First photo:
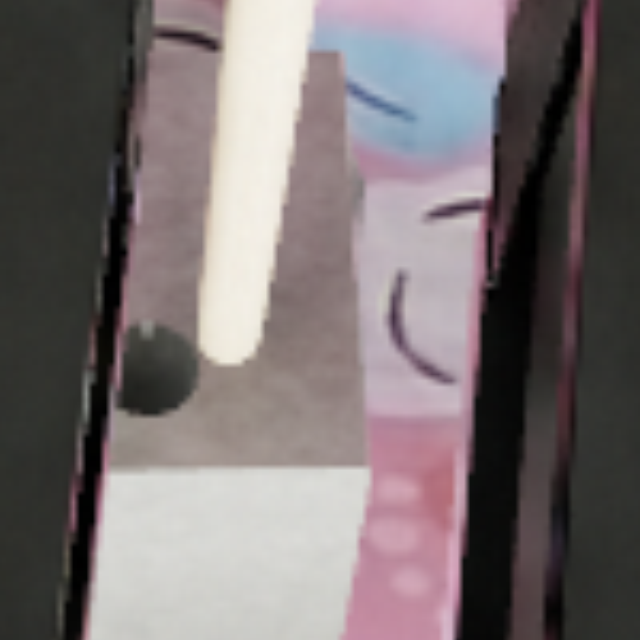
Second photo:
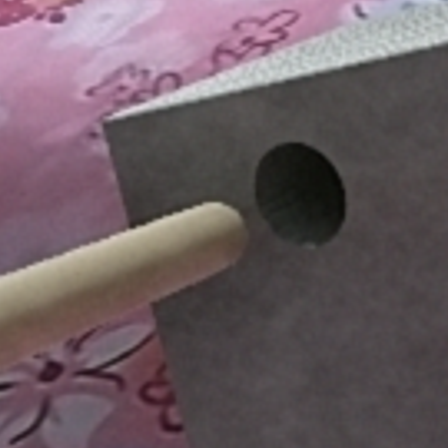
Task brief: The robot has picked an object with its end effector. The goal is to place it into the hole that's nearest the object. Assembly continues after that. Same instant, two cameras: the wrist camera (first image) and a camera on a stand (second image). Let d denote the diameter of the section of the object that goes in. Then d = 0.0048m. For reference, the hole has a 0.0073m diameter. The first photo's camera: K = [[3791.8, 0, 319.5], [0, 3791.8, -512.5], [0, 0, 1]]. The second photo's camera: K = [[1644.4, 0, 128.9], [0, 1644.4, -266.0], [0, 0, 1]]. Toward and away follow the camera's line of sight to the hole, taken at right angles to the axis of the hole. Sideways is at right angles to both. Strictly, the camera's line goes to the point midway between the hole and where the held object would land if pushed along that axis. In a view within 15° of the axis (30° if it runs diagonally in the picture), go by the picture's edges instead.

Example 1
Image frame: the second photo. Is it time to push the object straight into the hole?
No. Swing the object's rear end 3° toward the bottom of the picture, pivoting on its leading end. Move the object 5.9 mm to the near side. Then slide it straight in.
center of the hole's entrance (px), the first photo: (148, 369)
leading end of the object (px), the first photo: (227, 341)
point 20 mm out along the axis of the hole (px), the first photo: (157, 235)
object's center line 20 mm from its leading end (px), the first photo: (242, 222)
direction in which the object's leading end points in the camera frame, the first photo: [-0.07, 0.58, 0.81]
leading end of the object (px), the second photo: (226, 231)
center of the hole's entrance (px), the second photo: (299, 194)
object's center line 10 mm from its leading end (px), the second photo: (145, 264)
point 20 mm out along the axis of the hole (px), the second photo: (137, 282)
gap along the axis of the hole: 1.6 mm
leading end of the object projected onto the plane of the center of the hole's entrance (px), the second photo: (238, 224)
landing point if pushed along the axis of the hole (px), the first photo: (226, 351)
